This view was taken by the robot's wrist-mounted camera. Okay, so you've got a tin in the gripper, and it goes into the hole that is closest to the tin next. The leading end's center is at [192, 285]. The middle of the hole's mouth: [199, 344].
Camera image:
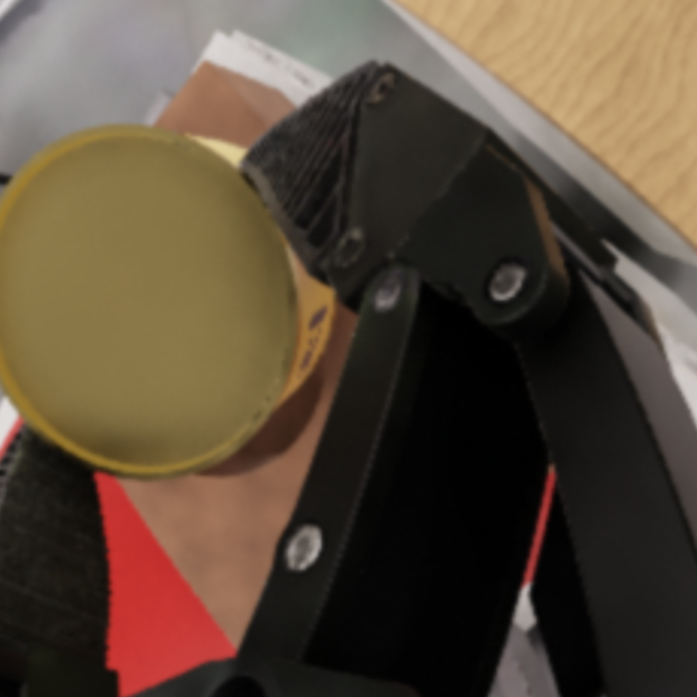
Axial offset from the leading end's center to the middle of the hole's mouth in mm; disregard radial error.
11.7 mm
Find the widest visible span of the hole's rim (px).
272
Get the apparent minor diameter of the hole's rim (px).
228
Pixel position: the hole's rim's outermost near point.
[325, 328]
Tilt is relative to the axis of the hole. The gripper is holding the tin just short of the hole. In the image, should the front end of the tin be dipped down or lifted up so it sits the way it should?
down
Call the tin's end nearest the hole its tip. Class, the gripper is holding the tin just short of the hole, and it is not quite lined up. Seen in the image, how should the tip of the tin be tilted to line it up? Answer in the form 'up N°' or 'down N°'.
down 6°
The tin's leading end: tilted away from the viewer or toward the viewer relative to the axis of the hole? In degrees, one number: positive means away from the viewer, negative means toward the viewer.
11
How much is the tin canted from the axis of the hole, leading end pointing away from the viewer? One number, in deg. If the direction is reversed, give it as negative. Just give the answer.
11
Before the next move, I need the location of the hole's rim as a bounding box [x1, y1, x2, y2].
[96, 206, 327, 476]
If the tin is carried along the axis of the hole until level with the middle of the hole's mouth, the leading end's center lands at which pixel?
[217, 283]
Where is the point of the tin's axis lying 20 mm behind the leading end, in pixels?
[159, 295]
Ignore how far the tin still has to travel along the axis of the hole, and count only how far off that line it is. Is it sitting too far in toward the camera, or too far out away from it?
Too far in toward the camera
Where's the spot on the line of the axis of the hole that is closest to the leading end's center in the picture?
[173, 349]
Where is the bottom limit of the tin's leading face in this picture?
[218, 425]
